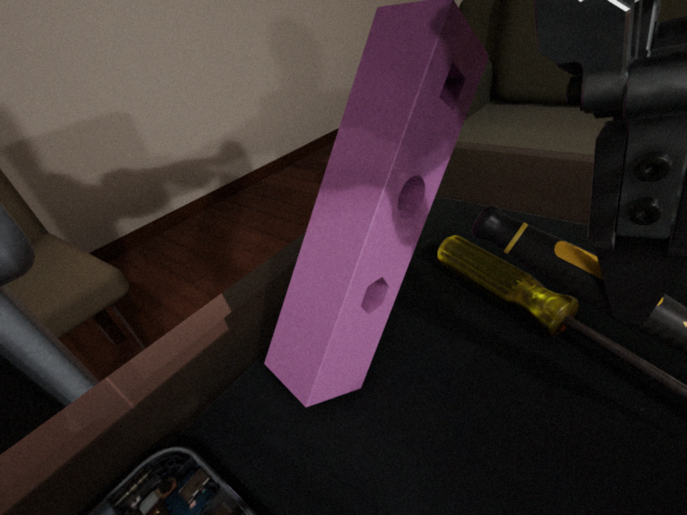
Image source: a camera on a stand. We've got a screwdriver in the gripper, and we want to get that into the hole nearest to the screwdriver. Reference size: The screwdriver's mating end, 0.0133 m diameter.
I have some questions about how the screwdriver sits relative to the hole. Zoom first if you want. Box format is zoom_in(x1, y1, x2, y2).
zoom_in(310, 40, 610, 340)
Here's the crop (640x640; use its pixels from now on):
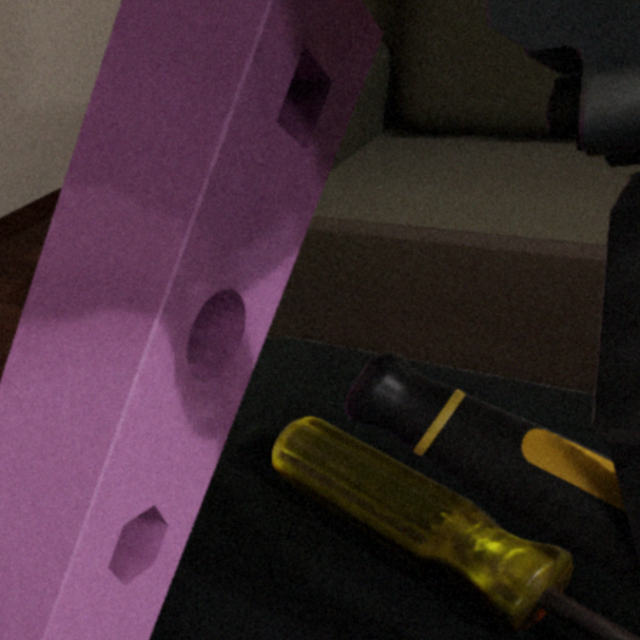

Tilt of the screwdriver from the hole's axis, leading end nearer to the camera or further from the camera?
nearer

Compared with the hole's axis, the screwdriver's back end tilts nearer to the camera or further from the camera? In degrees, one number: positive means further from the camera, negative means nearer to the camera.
16.0

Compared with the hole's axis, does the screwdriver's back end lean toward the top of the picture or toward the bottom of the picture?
down

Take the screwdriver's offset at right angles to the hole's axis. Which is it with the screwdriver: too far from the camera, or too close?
Too far from the camera, 3.9 mm.

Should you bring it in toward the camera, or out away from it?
In toward the camera
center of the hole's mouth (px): [217, 336]
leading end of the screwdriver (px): [359, 379]
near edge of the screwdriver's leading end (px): [354, 379]
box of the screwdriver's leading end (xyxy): [339, 347, 380, 409]
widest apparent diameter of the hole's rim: 97 px
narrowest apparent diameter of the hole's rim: 52 px
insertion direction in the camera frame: [-0.68, -0.37, 0.63]
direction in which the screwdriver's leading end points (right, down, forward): [-0.77, -0.54, 0.35]

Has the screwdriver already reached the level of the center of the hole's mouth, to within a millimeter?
no
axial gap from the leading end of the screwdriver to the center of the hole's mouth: 27.2 mm
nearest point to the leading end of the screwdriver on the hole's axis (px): [350, 378]
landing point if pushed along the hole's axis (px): [228, 338]
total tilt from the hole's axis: 19.7°
